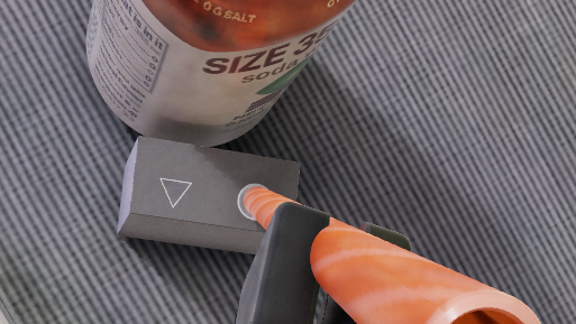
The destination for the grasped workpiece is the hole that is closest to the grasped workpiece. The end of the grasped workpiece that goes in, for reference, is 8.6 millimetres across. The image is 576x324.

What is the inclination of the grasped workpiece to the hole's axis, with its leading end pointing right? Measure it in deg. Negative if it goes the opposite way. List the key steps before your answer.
Leading end at (257, 201)
50 mm back along its center line: (270, 209)
If it were straight, that would be at (305, 161)
The difference has a component of 32.0 px left
At about 3.92 px/mm, that's 32.0 / 3.92 = 8.2 mm
Its tail end leans asin(8.2 / 50) = 9° that way, so its leading end points right
So: 9

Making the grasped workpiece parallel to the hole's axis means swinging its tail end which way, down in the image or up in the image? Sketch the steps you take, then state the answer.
Leading end at (257, 201)
50 mm back along its center line: (270, 209)
If it were straight, that would be at (305, 161)
The difference has a component of 48.2 px down in the image
At about 3.98 px/mm, that's 48.2 / 3.98 = 12.1 mm
Its tail end leans asin(12.1 / 50) = 14° that way, so its leading end points up in the image
So: Up
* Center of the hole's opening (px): (255, 201)
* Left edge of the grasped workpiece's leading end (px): (243, 200)
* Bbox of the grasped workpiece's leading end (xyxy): [243, 186, 272, 215]
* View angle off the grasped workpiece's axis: 4 degrees
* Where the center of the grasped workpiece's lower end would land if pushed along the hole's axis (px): (256, 202)
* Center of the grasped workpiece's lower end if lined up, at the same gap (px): (257, 200)
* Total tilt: 17 degrees
